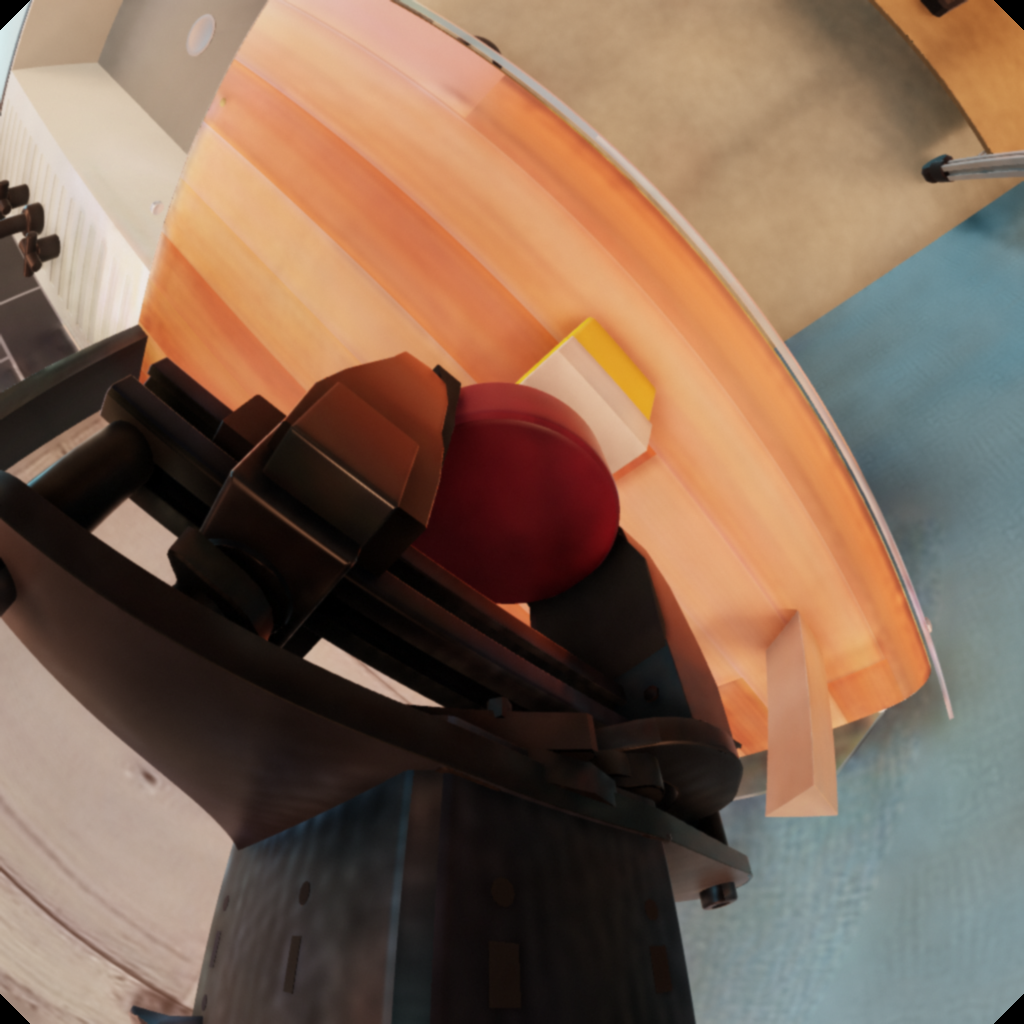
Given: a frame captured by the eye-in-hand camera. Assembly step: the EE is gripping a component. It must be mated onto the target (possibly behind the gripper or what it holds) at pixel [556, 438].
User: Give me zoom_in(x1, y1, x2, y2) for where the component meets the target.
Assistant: zoom_in(360, 190, 770, 600)
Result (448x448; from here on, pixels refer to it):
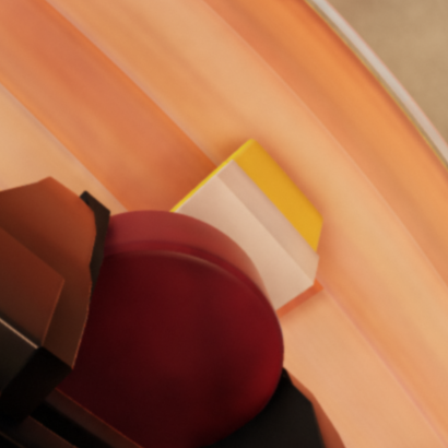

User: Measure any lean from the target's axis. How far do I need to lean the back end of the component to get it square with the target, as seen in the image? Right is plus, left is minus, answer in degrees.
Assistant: -17°

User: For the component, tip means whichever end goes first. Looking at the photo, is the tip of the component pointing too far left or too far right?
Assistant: It's pointing too far left.

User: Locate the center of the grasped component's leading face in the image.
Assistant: (153, 314)

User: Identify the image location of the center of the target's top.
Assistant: (214, 271)

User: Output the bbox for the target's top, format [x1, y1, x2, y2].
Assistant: [121, 173, 315, 355]

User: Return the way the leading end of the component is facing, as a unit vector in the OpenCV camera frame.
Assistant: [0.05, -0.58, 0.81]

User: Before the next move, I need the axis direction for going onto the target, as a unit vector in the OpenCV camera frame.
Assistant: [0.33, -0.54, 0.78]

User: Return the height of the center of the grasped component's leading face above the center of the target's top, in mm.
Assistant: 19.0

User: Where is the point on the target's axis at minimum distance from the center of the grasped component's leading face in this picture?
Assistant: (186, 316)

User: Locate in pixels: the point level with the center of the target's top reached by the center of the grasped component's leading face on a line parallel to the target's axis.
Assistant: (185, 270)
